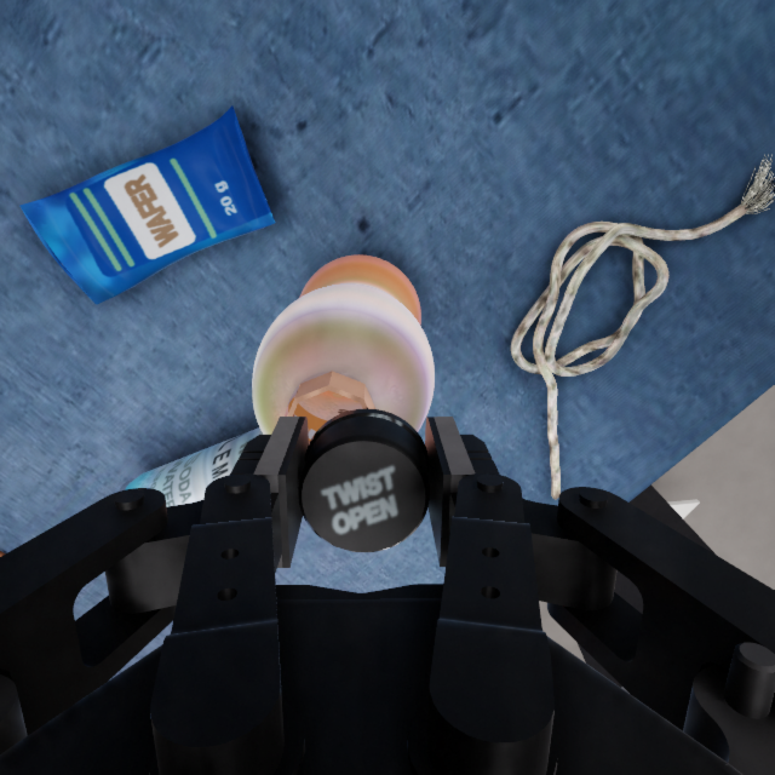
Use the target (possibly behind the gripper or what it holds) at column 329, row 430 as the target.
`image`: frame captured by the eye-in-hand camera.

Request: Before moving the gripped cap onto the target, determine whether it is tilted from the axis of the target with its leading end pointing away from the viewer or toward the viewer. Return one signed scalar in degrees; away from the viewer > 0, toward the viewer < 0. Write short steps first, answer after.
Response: Leading end at (366, 467)
10 mm back along its center line: (366, 485)
If it were straight, that would be at (366, 485)
The difference has a component of 0.7 px toward the viewer
At about 3.65 px/mm, that's 0.7 / 3.65 = 0.2 mm
Its back end leans asin(0.2 / 10) = 1° that way, so its leading end points away from the viewer
Final answer: 1
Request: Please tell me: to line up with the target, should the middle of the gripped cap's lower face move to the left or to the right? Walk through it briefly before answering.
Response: Leading end at (366, 467), target at (329, 430)
Gap along the axis ≈ 16.2 mm
Pushed straight on, it lands at (368, 442)
Its miss has a component of 39.3 px to the right
Scale that way ≈ 3.49 px/mm
Offset = 39.3 / 3.49 = 11.3 mm
Final answer: left
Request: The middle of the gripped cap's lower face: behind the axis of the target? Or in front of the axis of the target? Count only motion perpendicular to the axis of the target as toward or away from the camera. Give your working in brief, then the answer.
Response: Leading end at (366, 467), target at (329, 430)
Gap along the axis ≈ 16.2 mm
Pushed straight on, it lands at (368, 442)
Its miss has a component of 7.3 px away from the viewer
Scale that way ≈ 3.21 px/mm
Offset = 7.3 / 3.21 = 2.3 mm
Final answer: behind
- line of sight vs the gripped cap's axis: 25 deg
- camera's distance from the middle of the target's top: 16.9 cm
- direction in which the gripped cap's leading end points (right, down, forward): [-0.02, -0.30, 0.95]
